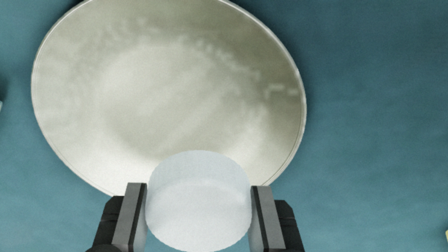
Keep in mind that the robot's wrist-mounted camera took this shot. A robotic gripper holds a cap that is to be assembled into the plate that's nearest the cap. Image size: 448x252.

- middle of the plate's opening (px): (166, 122)
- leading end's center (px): (199, 189)
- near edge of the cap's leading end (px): (207, 149)
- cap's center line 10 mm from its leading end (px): (198, 207)
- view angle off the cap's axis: 43°
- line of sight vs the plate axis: 38°
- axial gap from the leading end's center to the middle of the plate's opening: 52.3 mm
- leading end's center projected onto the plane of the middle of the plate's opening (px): (208, 110)
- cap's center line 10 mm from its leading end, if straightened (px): (196, 208)
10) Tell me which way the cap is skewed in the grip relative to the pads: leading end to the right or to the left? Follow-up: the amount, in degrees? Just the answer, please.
1° right
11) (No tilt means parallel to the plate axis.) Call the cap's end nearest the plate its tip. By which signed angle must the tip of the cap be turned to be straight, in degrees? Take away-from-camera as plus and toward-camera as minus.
-3°
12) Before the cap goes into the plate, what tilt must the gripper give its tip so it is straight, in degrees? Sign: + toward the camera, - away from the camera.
+3°
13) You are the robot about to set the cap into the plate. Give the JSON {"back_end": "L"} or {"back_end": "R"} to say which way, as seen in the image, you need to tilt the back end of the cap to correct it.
{"back_end": "L"}
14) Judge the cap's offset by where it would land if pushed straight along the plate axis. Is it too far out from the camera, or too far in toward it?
Too far in toward the camera, 11.4 mm.
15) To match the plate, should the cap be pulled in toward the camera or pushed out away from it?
Pushed out
